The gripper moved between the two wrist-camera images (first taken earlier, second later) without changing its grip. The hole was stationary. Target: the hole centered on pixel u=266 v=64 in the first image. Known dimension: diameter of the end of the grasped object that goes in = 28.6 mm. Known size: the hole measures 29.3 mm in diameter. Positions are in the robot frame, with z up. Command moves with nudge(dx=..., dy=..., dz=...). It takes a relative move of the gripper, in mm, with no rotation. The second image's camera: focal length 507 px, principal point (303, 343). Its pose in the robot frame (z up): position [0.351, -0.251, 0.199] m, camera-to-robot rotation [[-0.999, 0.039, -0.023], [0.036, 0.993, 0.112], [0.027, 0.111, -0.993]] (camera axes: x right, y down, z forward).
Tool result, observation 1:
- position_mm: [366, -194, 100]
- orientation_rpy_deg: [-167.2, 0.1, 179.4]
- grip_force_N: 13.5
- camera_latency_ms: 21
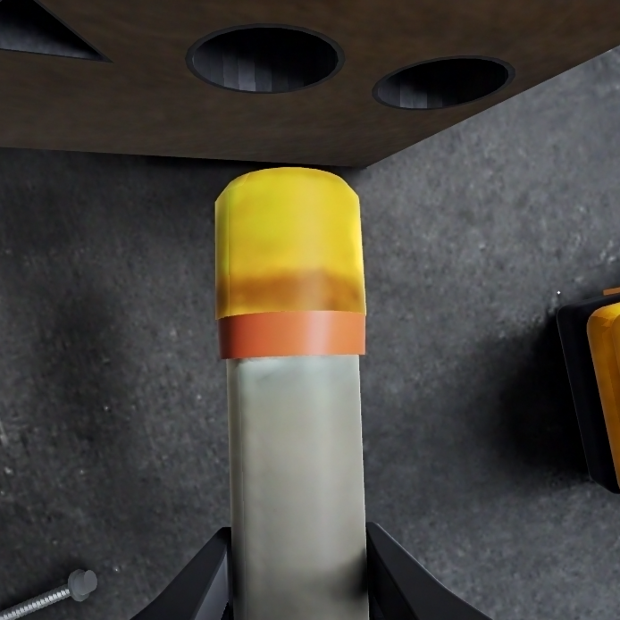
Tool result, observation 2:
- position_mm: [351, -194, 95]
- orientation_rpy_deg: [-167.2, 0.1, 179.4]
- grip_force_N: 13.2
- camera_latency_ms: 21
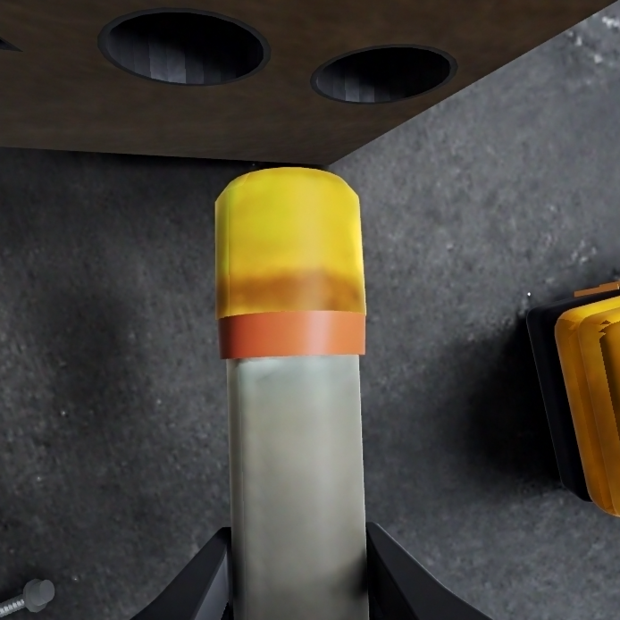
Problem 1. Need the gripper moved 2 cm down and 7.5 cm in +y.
nudge(dx=0, dy=75, dz=-20)
